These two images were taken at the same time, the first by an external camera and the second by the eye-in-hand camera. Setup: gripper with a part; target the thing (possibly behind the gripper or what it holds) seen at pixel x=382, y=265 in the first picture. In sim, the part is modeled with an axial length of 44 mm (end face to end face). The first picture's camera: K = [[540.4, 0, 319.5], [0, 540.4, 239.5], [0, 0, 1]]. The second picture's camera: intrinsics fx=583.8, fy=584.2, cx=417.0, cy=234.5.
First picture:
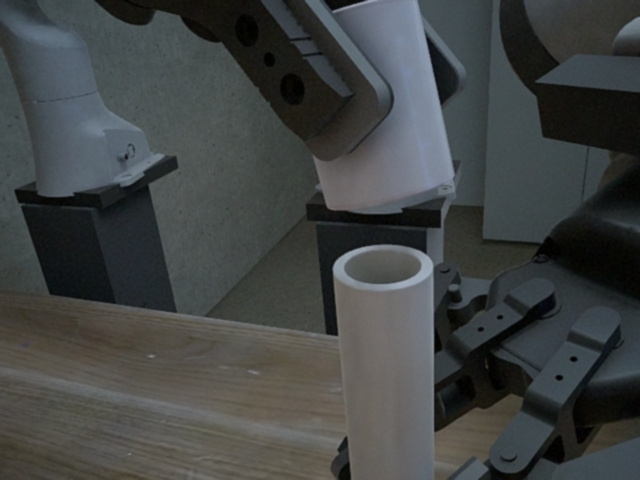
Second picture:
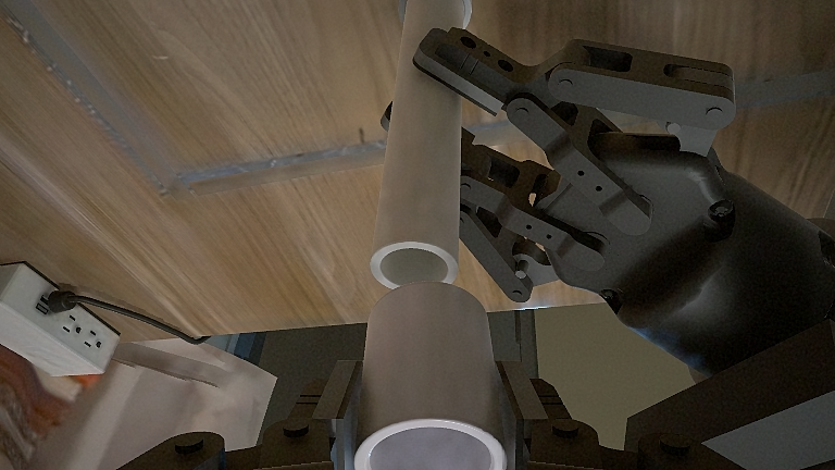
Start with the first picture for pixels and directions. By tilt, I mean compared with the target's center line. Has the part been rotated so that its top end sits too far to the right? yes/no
no

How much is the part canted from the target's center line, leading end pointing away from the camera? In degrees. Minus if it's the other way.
-11

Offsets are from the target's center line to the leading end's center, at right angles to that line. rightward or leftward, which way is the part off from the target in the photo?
rightward

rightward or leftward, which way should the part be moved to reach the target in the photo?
leftward

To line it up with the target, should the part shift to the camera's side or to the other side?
the camera's side

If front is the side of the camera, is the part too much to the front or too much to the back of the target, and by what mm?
Too much to the back, 4.7 mm.
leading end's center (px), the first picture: (389, 191)
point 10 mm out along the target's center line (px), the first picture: (381, 230)
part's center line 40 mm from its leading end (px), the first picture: (352, 35)
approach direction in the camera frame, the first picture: [0.08, 0.91, 0.41]
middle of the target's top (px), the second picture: (413, 270)
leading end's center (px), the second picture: (428, 326)
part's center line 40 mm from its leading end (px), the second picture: (430, 452)
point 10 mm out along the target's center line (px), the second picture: (411, 298)
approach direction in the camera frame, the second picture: [0.06, -0.78, 0.63]
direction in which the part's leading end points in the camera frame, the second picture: [0.00, -0.58, 0.81]
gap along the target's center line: 19.1 mm
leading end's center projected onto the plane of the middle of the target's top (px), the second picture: (431, 270)
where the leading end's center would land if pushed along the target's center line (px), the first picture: (391, 257)

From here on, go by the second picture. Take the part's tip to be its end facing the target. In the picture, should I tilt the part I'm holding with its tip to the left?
No

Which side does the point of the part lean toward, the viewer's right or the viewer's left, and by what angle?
The viewer's left, 3°
